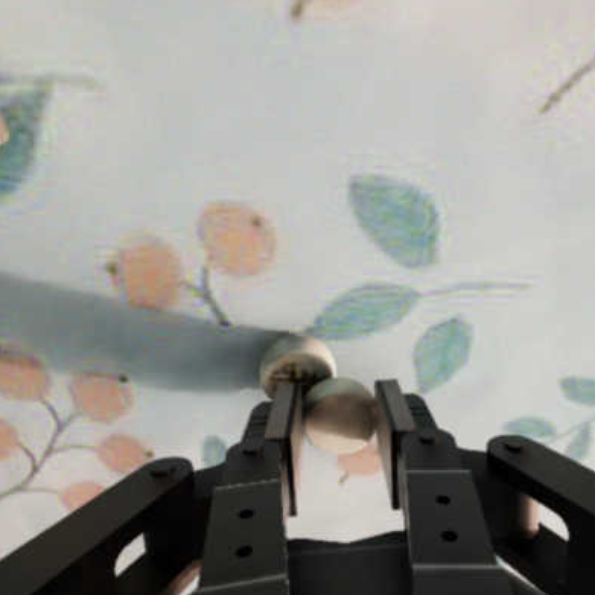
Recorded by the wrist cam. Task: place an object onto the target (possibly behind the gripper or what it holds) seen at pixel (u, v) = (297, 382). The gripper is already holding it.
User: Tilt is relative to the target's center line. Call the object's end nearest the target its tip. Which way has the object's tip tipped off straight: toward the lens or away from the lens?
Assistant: Away from the lens, by 6°.
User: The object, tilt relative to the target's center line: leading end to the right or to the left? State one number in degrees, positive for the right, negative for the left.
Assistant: 0
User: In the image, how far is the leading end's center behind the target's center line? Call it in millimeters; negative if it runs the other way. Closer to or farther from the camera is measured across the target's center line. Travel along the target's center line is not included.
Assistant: 9
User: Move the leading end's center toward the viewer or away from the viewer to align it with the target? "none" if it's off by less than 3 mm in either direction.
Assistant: Toward
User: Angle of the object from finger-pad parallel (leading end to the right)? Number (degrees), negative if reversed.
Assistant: 0
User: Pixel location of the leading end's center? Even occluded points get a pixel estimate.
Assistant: (338, 406)
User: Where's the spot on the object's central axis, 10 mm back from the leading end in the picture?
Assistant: (339, 425)
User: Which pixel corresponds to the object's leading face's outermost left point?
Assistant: (302, 406)
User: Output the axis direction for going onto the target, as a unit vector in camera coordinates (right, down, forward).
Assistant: [-0.07, -0.50, 0.86]
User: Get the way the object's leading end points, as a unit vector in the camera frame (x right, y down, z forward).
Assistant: [-0.07, -0.41, 0.91]
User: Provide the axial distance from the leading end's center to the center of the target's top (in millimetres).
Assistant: 2 mm
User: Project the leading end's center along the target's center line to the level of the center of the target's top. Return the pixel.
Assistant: (338, 402)
